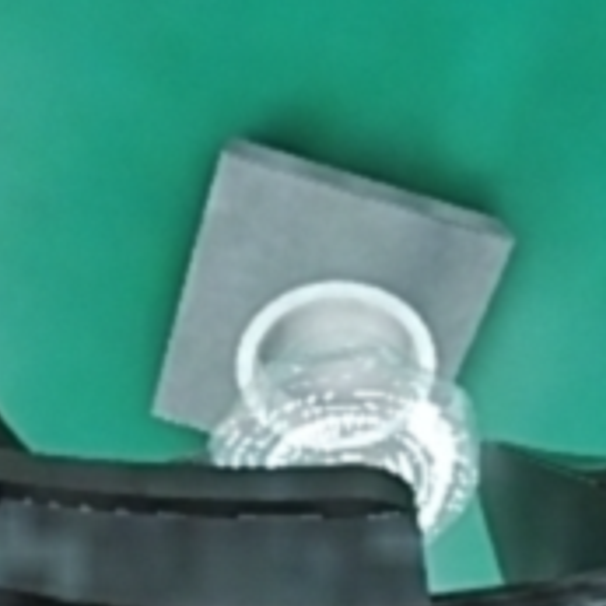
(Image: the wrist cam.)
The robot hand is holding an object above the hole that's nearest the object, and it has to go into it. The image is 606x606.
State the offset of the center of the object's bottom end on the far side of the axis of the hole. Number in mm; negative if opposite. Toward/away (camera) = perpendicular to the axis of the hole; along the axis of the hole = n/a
2.2
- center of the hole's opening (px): (336, 372)
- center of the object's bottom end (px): (341, 389)
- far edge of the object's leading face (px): (345, 446)
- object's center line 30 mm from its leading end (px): (346, 454)
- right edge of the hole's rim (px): (419, 365)
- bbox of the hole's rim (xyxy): [252, 297, 419, 437]
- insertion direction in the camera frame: [-0.02, -0.21, 0.98]
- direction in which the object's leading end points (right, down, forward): [-0.02, -0.21, 0.98]
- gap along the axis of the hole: 6.4 mm
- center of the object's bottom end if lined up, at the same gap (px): (337, 383)
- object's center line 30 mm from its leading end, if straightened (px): (346, 454)
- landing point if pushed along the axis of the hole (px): (340, 378)
